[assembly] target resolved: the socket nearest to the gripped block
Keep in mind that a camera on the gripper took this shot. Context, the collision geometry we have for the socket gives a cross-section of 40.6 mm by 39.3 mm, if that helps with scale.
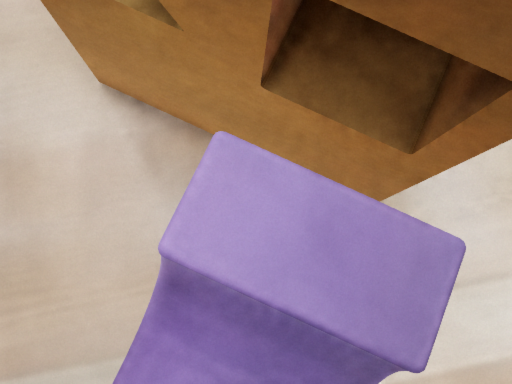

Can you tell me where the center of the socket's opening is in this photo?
[358, 86]
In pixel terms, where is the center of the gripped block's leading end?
[315, 207]
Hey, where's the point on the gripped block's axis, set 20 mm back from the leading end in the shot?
[269, 313]
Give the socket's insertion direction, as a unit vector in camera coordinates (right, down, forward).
[0.42, -0.89, 0.18]
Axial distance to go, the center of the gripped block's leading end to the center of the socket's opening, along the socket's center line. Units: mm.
26 mm
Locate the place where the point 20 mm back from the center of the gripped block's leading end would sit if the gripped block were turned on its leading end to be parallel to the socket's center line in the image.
[269, 313]
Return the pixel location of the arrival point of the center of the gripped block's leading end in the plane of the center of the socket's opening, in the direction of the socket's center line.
[369, 84]
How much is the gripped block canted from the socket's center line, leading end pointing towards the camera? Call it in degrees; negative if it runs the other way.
-2
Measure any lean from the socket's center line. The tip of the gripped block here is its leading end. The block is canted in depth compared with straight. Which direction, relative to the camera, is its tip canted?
Away from the camera
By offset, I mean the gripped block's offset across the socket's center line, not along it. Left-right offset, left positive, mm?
-2 mm
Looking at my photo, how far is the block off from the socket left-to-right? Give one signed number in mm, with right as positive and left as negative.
+2 mm
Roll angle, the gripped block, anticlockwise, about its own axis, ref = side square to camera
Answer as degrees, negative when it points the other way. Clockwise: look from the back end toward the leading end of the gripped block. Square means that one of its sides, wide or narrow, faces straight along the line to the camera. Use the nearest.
-6
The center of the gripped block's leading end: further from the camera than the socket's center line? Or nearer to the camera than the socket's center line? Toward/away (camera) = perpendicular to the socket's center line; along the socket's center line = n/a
Nearer
